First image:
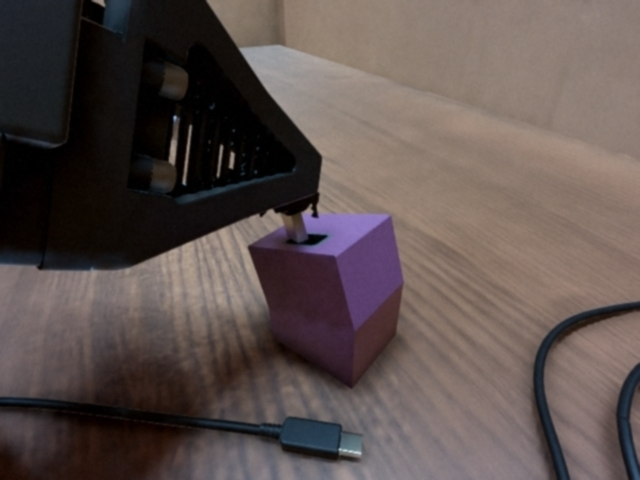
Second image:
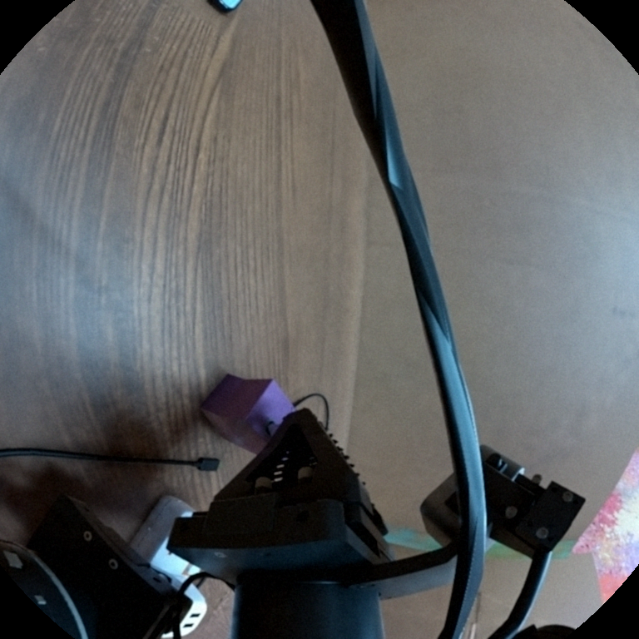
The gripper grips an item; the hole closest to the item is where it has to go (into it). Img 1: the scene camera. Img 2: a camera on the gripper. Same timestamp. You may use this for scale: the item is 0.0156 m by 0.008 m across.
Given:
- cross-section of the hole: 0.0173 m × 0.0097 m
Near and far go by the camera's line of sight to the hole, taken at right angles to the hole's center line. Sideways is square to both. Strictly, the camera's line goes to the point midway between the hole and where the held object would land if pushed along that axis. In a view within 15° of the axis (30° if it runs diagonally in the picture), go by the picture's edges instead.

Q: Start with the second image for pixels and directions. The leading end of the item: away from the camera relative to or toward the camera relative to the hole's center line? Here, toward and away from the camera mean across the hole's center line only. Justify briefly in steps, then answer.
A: The second image: leading end at (272, 432), hole at (274, 432)
The first image: leading end at (297, 237), hole at (306, 239)
Let g be the gap along the axis, d the offset away from the second image's camera, and s the offset downward in the second image
s ≈ 0.3 mm
In the second image it looks -1.2 mm out along the axis: 0.72 g + 0.69 d = -1.2
In the first image it looks 1.6 mm out along the axis: 0.94 g - 0.1 d - 0.32 s = 1.6
Solving: g = 1.5 mm, d = -3.3 mm
Final answer: Toward
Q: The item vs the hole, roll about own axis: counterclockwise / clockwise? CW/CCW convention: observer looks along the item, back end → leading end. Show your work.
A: Across its leading end, its midline runs from (270, 424) to (275, 439)
Matched to the hole, that would run from (268, 427) to (277, 437)
So it's rolled about 22° clockwise
Final answer: Clockwise
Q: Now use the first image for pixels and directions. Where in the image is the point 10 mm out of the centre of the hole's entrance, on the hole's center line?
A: (299, 215)
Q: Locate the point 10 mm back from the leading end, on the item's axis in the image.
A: (290, 214)
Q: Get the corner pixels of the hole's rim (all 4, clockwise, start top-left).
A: (283, 242), (299, 233), (330, 235), (314, 245)
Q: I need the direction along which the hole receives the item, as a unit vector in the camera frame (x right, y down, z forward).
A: [0.25, 0.91, 0.35]
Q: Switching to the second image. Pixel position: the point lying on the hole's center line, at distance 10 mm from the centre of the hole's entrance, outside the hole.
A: (285, 433)
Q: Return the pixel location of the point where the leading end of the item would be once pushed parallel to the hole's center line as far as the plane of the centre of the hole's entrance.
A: (271, 432)
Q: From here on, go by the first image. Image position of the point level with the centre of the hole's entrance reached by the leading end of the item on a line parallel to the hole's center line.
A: (298, 240)
